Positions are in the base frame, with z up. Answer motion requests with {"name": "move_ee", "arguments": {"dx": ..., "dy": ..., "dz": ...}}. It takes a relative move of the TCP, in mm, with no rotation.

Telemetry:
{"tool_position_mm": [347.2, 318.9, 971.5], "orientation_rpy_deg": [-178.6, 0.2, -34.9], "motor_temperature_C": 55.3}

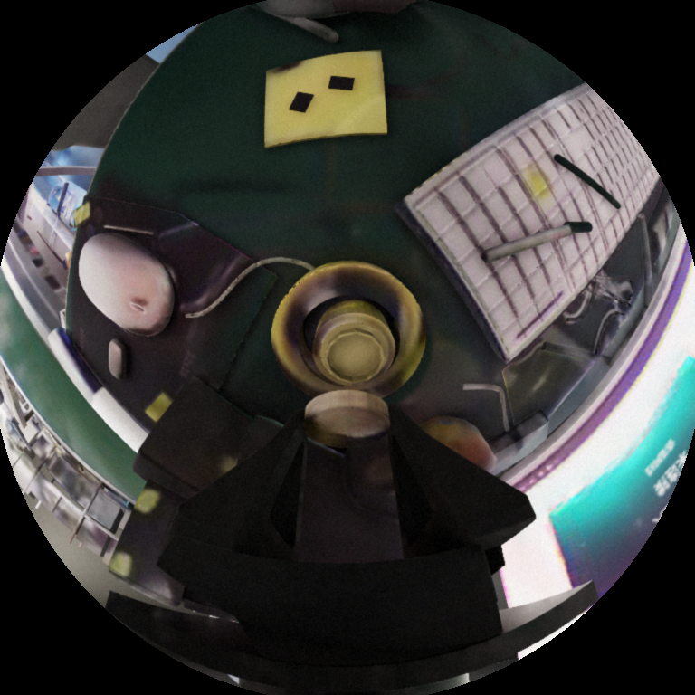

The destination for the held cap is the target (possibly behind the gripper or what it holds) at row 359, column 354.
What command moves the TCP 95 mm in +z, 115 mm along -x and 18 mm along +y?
{"name": "move_ee", "arguments": {"dx": -115.0, "dy": 18.0, "dz": 95.0}}
